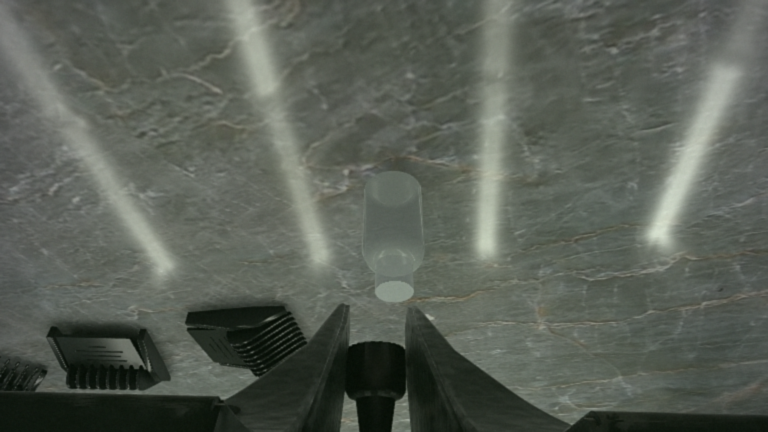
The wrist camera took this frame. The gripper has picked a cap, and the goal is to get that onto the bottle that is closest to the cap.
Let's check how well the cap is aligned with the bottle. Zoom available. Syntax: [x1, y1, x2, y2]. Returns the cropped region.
[210, 102, 540, 432]
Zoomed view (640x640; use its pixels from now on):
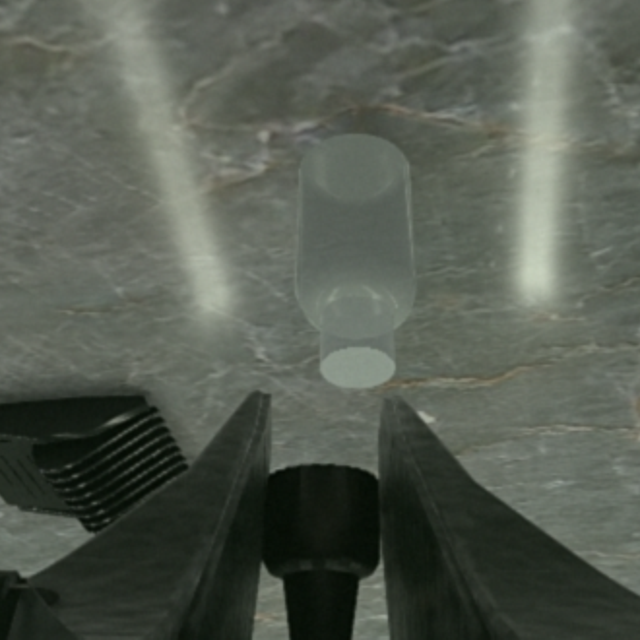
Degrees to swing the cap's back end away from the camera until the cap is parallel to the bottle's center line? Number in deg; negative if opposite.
-11
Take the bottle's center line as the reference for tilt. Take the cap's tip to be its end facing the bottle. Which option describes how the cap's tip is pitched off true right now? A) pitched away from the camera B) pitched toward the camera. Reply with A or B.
B
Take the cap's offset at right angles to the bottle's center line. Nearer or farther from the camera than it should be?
nearer
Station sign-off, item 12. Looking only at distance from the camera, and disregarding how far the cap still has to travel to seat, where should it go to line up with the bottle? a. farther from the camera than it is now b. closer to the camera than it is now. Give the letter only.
a
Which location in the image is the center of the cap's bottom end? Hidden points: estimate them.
[321, 480]
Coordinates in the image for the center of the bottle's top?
[357, 368]
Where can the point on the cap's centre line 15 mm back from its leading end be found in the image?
[321, 596]
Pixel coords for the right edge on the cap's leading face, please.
[378, 480]
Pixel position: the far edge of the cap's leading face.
[322, 496]
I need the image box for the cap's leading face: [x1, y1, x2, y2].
[265, 463, 378, 496]
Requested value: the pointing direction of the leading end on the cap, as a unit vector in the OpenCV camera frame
[0.00, -0.86, 0.50]
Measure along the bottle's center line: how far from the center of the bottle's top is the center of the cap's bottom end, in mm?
23 mm
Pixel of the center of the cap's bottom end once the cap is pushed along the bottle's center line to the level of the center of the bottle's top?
[323, 337]
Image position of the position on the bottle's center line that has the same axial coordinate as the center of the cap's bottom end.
[359, 508]
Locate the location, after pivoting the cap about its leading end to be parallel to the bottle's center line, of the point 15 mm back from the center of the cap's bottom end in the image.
[320, 590]
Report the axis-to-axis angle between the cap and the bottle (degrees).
11°
